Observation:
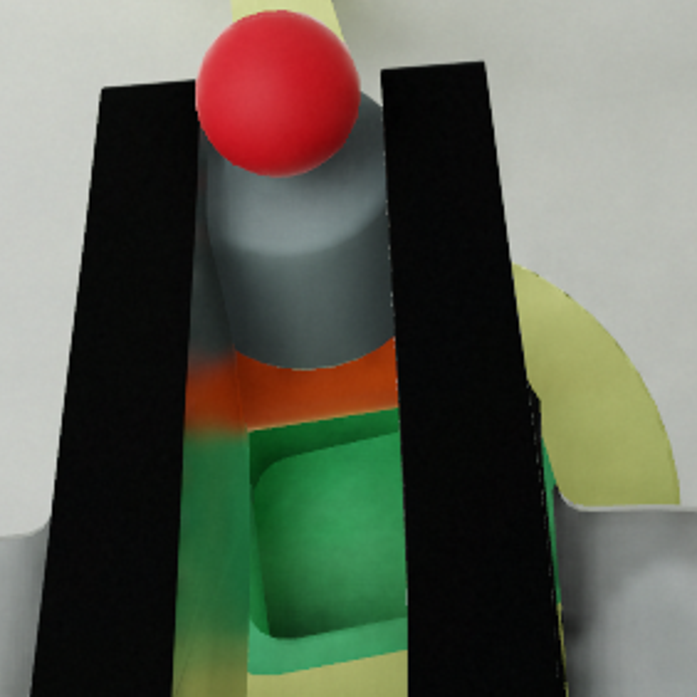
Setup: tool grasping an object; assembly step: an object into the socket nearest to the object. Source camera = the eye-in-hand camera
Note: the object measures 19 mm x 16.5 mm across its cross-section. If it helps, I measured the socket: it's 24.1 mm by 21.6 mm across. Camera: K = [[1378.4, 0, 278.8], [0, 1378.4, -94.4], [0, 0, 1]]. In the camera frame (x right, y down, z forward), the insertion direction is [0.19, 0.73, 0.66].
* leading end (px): (324, 329)
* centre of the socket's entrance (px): (373, 485)
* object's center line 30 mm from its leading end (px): (268, 44)
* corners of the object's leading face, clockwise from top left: (196, 259), (429, 222), (469, 407), (207, 448)
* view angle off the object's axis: 32.4°
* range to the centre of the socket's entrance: 12.5 cm
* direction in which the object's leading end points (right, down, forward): [0.13, 0.75, 0.65]
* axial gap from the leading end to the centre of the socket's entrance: 24 mm
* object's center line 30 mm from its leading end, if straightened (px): (239, 54)
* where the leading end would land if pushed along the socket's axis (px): (371, 481)

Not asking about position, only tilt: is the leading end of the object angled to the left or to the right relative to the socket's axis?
left

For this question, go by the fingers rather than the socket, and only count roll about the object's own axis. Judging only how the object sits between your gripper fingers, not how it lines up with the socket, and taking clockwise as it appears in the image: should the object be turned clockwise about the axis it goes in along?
Yes

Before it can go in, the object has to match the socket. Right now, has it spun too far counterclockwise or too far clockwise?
clockwise

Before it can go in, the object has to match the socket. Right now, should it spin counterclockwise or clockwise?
counterclockwise
